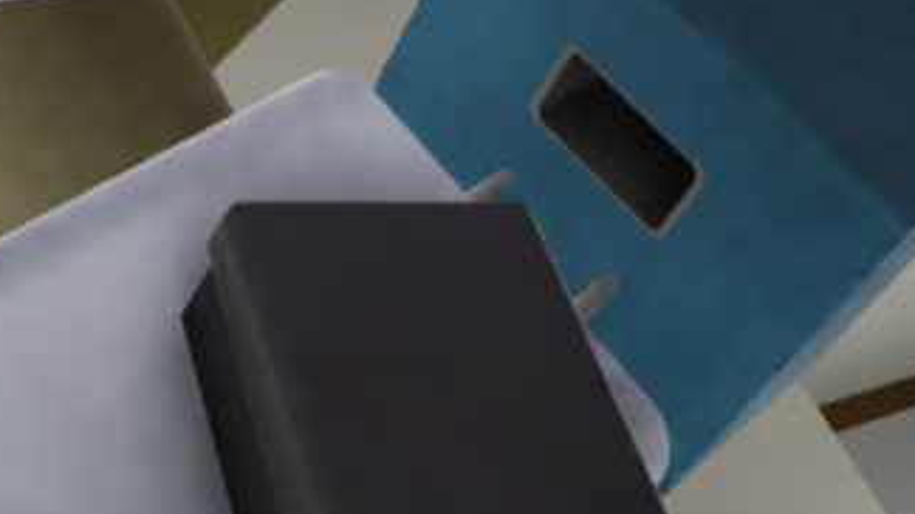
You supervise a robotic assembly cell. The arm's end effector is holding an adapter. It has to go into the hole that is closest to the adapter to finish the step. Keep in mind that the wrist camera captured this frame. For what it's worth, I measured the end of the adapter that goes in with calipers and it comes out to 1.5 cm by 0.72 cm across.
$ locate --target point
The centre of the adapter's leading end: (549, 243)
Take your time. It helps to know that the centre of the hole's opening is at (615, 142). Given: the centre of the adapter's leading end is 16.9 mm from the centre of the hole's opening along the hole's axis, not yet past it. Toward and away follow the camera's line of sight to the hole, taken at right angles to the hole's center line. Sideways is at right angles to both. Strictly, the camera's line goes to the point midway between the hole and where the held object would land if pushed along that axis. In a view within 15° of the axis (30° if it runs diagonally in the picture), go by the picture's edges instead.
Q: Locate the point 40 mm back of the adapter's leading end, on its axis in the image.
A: (232, 459)

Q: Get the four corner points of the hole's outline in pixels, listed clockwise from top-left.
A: (574, 49), (701, 172), (655, 233), (534, 113)

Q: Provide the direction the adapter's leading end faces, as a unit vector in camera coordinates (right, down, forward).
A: [0.62, -0.43, 0.66]

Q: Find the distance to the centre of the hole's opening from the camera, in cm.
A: 16.8 cm

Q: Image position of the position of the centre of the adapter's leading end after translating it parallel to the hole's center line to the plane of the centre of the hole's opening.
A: (653, 175)

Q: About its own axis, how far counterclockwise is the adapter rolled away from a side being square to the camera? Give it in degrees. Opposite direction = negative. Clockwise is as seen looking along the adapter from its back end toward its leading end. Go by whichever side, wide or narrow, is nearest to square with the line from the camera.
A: 14

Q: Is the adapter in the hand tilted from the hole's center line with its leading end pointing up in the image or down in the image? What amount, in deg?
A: up, 1°

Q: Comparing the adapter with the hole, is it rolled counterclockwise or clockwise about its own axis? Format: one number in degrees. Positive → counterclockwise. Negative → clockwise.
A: -1

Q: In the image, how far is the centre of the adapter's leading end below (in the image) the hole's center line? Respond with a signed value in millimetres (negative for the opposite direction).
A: 4.7

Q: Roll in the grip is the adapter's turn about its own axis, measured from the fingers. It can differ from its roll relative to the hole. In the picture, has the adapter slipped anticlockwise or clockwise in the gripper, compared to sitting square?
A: anticlockwise

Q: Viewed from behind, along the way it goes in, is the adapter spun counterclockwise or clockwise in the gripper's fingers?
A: counterclockwise

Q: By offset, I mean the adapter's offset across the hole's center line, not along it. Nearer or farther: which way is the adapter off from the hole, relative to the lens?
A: Nearer

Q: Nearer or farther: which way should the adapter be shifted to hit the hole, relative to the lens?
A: Farther

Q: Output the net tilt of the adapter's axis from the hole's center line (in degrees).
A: 1°
